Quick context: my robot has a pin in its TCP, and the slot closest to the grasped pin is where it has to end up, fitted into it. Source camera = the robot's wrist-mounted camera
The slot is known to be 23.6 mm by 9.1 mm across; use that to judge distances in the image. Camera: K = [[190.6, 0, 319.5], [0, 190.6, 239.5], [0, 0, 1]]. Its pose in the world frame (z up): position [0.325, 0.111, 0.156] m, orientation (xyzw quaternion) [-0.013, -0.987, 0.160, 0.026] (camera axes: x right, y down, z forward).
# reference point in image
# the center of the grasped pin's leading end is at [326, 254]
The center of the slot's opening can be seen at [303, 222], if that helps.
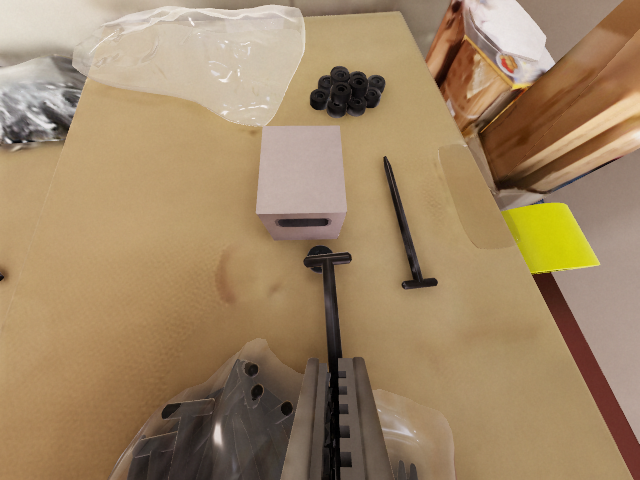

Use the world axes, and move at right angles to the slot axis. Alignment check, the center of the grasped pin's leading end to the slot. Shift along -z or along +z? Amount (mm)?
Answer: -z, 7.2 mm

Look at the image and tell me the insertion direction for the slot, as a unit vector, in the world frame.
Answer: [0.00, -1.00, 0.00]

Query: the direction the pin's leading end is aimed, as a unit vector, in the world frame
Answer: [0.02, -1.00, -0.09]

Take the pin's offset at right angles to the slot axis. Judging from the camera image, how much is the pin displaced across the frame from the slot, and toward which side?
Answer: 10.0 mm toward the right

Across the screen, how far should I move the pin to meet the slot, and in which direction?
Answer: 10.0 mm to the left

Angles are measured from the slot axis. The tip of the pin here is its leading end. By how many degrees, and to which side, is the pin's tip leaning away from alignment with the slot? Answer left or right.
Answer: 2 degrees, left

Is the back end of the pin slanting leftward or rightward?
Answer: It slants rightward.

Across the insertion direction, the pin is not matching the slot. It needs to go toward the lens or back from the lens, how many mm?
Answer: Back from the lens, 6.9 mm.

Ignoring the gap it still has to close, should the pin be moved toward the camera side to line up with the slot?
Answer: No

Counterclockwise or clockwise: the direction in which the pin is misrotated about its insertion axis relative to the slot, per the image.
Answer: counterclockwise

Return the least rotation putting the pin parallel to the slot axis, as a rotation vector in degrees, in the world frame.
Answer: [-5, 0, -1]

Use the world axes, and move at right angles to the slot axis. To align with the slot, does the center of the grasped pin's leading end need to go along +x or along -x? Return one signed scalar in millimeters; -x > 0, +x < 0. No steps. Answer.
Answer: -9.8

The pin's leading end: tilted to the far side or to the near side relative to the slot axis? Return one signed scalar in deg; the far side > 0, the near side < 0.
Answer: 5
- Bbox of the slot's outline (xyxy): [276, 218, 328, 227]
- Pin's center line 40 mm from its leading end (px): [336, 369]
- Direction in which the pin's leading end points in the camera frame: [-0.06, -0.92, 0.40]
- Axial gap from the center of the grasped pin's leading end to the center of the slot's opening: 17.4 mm
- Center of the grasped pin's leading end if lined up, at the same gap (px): [303, 258]
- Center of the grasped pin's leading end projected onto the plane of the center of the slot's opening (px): [325, 216]
